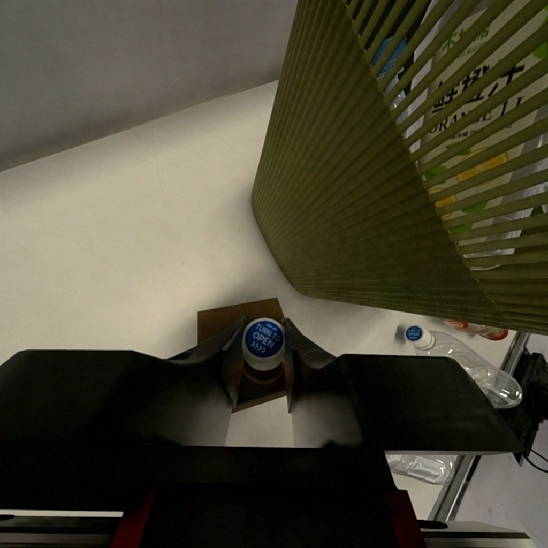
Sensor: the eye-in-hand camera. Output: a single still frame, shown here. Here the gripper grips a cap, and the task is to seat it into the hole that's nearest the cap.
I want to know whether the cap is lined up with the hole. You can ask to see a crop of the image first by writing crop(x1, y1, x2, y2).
crop(210, 320, 310, 420)
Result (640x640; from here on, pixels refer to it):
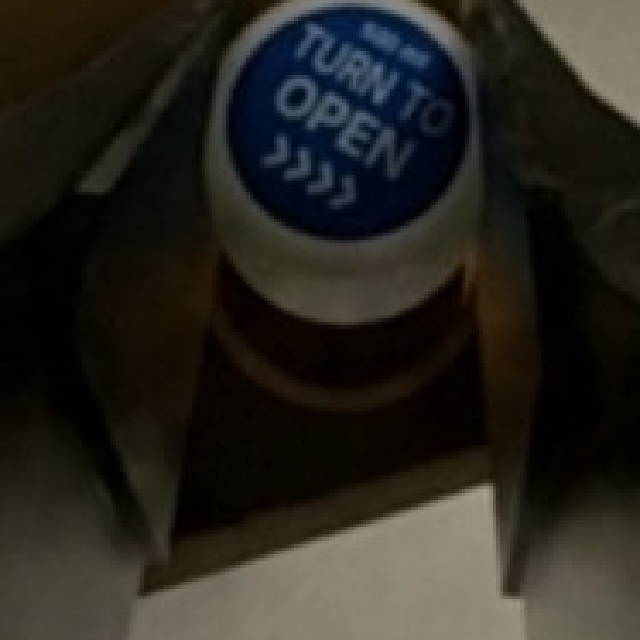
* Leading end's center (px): (349, 173)
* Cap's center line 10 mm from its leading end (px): (349, 134)
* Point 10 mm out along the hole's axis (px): (349, 210)
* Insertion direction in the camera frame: [-0.09, 0.69, 0.72]
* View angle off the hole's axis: 19 degrees
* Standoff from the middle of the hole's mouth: 22.2 mm
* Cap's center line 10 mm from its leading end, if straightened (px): (354, 134)
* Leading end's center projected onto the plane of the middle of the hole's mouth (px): (340, 245)
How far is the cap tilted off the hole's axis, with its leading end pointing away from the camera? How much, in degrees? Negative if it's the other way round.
1
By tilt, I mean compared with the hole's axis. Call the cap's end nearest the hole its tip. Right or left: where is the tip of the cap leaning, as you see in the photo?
right
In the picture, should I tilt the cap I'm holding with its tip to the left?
Yes
